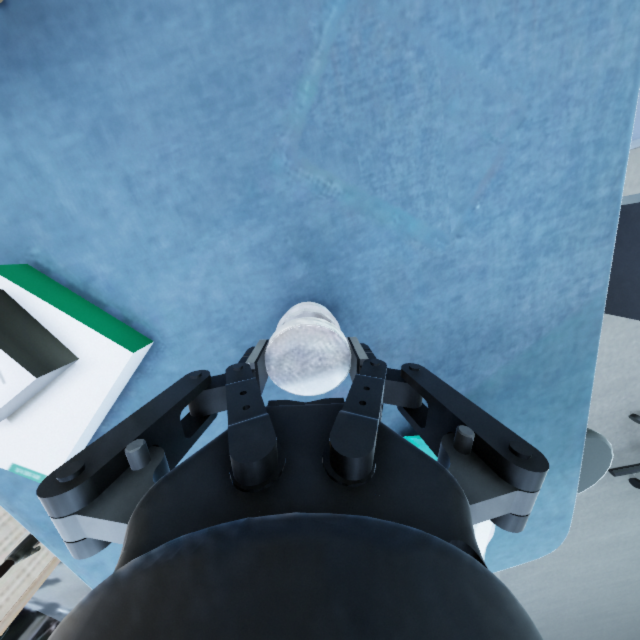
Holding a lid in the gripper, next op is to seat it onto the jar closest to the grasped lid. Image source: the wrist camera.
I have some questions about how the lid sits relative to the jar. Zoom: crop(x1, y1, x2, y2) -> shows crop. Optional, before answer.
crop(220, 280, 350, 410)
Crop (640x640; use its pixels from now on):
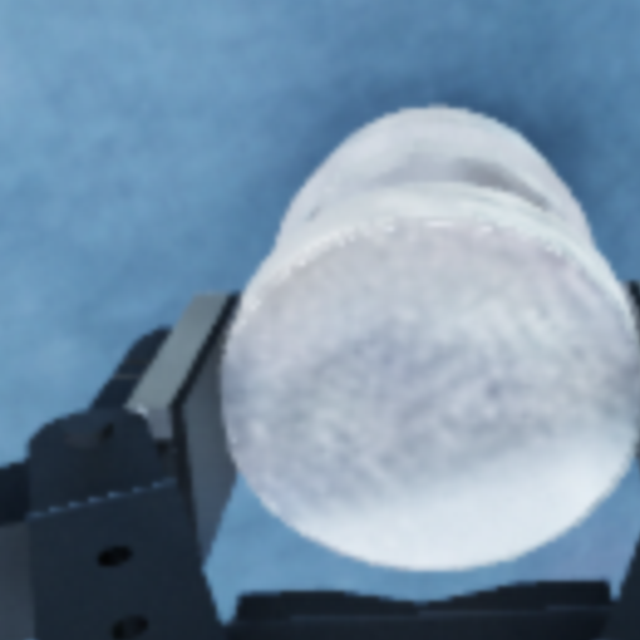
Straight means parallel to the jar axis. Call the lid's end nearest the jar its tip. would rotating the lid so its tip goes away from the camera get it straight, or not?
yes
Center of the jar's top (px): [435, 301]
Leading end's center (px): [436, 362]
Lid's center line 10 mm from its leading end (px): [435, 404]
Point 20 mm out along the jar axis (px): [434, 356]
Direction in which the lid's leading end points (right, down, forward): [-0.04, -0.41, 0.91]
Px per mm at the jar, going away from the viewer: 5.7
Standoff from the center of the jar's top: 21 mm
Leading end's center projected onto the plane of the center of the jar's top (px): [437, 302]
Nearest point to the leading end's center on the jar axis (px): [434, 361]
